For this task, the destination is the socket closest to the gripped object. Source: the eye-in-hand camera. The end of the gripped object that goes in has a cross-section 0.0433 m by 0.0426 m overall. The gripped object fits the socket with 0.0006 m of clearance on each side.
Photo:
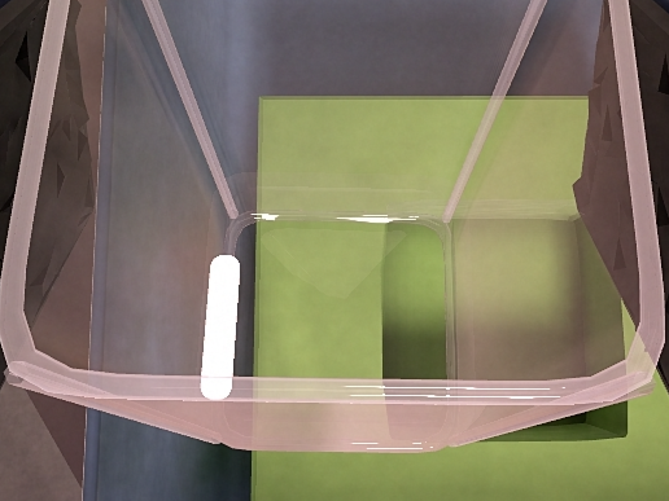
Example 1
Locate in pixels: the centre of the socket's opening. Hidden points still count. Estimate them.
[502, 316]

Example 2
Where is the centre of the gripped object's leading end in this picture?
[337, 326]

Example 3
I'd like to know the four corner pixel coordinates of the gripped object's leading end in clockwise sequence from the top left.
[226, 210], [453, 215], [460, 454], [208, 450]

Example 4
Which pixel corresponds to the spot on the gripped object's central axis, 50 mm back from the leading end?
[338, 240]

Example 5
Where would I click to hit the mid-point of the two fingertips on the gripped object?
[338, 96]

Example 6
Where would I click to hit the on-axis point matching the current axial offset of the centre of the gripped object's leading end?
[512, 315]

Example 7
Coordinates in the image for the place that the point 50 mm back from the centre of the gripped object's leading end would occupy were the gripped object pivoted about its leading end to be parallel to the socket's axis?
[334, 320]

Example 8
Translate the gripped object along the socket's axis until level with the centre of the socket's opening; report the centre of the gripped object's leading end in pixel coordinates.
[338, 327]

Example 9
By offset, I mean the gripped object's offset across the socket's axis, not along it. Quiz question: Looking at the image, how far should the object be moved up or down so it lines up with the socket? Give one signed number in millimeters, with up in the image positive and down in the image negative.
+1.9 mm

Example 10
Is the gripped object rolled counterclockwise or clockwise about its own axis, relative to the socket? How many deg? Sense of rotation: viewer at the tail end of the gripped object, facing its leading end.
clockwise, 1°

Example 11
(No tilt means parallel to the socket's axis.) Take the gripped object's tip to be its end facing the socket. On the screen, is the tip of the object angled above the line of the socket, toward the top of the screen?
No

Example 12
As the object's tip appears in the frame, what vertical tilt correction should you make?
Tip tilted up

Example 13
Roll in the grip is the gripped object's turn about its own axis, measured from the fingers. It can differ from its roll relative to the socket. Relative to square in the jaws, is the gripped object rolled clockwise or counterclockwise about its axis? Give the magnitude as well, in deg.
clockwise, 1°

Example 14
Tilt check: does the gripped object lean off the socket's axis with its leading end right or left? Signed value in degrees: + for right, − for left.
0

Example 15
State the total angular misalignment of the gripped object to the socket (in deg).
11°
